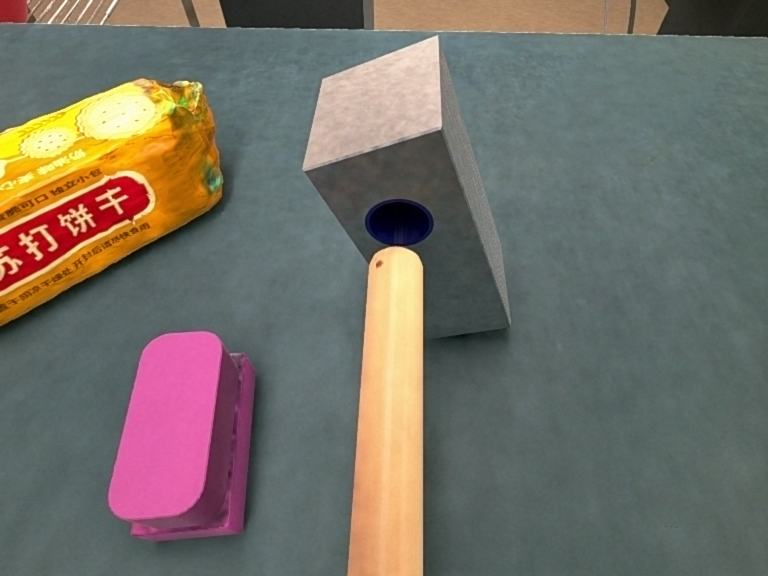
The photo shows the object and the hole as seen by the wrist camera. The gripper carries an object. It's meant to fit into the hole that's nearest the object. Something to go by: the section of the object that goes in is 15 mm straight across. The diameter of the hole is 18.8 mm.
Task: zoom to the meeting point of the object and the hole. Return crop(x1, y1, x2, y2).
crop(280, 130, 610, 460)
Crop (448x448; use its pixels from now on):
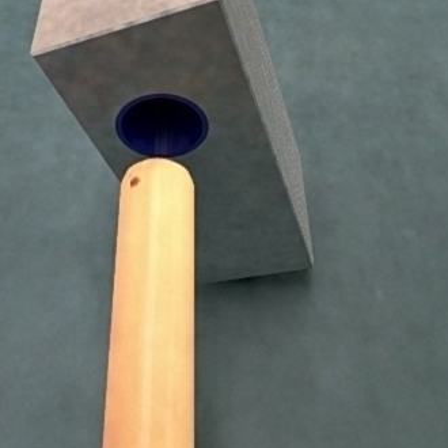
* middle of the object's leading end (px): [158, 167]
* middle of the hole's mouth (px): [161, 127]

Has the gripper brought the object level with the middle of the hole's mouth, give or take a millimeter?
no
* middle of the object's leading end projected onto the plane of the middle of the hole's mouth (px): [160, 111]
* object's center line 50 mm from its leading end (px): [149, 414]

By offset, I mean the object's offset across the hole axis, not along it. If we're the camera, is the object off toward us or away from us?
toward us

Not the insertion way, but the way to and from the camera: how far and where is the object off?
5.3 mm too close to the camera
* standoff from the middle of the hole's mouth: 16.2 mm

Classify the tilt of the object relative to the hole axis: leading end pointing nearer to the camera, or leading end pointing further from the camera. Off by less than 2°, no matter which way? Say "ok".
nearer

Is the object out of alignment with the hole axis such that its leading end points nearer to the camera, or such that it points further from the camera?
nearer
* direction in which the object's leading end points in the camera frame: [0.04, -0.87, 0.49]
